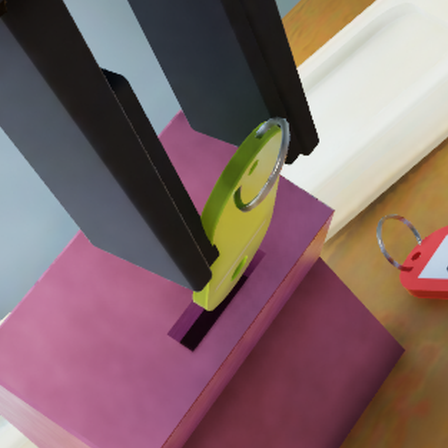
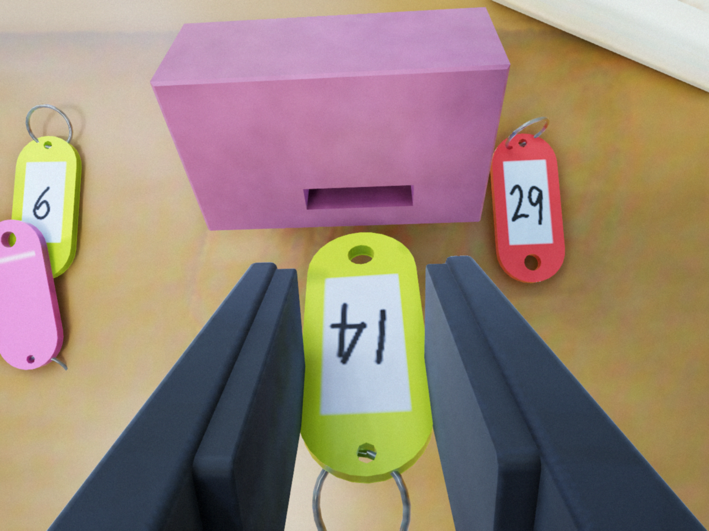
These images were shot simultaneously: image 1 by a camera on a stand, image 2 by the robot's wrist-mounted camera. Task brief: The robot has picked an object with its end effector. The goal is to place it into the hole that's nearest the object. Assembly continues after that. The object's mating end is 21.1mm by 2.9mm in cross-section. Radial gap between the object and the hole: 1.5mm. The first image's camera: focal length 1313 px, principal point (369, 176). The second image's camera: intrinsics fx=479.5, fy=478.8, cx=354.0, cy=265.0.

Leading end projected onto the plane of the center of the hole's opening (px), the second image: (360, 204)
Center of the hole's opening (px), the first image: (217, 293)

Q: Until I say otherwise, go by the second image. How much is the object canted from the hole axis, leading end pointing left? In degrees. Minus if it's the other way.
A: 1
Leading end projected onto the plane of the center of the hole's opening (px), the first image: (226, 297)

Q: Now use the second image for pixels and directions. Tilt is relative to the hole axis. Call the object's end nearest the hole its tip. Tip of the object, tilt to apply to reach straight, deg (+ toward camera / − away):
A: 2°

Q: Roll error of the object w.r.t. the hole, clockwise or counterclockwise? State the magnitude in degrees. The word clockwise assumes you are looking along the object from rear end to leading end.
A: 2 degrees counterclockwise
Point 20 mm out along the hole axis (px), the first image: (223, 255)

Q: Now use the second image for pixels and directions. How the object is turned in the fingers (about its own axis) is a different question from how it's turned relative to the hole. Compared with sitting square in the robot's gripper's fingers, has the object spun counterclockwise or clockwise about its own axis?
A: Counterclockwise
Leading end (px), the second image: (360, 237)
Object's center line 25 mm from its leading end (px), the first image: (237, 221)

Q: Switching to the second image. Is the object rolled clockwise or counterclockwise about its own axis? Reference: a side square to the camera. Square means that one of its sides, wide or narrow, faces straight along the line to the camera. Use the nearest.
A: Counterclockwise
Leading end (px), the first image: (230, 278)
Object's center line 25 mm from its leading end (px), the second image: (363, 335)
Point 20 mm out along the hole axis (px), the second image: (358, 264)

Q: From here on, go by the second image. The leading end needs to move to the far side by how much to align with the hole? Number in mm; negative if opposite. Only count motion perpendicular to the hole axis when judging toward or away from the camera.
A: -2

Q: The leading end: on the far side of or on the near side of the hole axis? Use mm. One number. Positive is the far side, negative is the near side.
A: 2
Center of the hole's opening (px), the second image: (358, 197)
